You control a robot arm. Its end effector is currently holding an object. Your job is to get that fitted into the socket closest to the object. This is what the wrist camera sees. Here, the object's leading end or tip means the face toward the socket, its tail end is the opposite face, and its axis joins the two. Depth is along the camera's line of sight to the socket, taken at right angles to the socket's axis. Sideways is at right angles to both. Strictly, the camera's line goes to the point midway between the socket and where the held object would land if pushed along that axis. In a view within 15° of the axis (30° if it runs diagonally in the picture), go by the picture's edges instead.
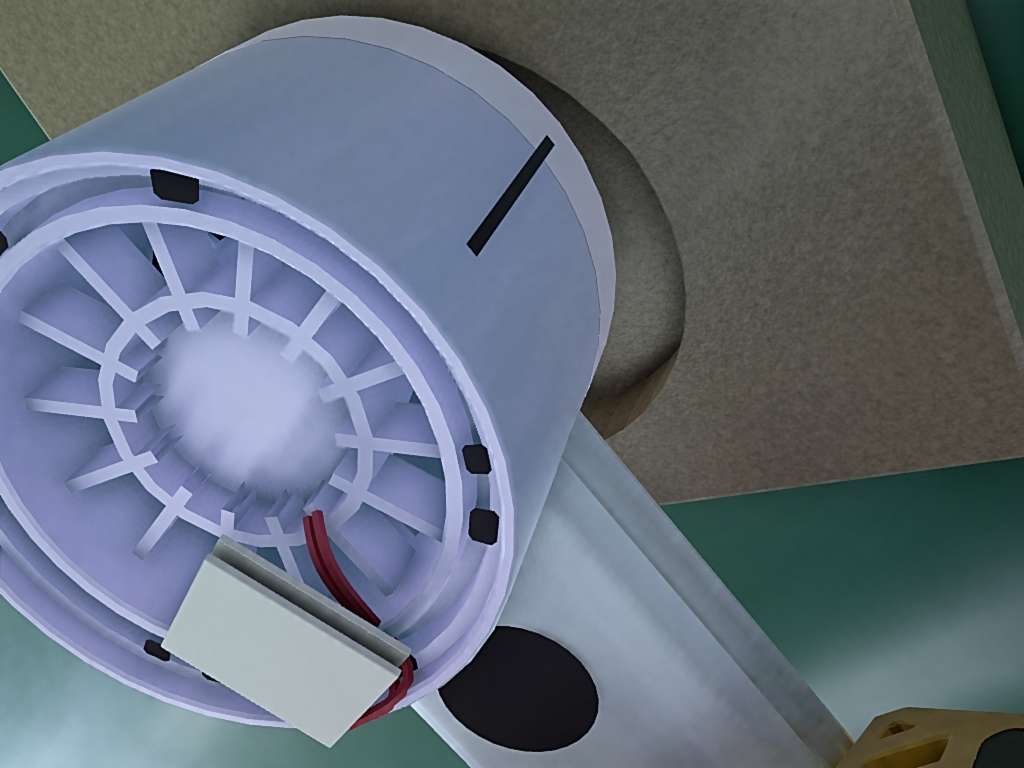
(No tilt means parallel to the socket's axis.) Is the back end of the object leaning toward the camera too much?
Yes

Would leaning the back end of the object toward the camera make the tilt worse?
Yes

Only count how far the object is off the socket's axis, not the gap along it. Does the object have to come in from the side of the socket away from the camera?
No

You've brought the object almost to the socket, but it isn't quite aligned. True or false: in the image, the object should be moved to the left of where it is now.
False

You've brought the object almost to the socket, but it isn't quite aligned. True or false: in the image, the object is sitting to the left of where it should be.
True

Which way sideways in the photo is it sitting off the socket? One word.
left
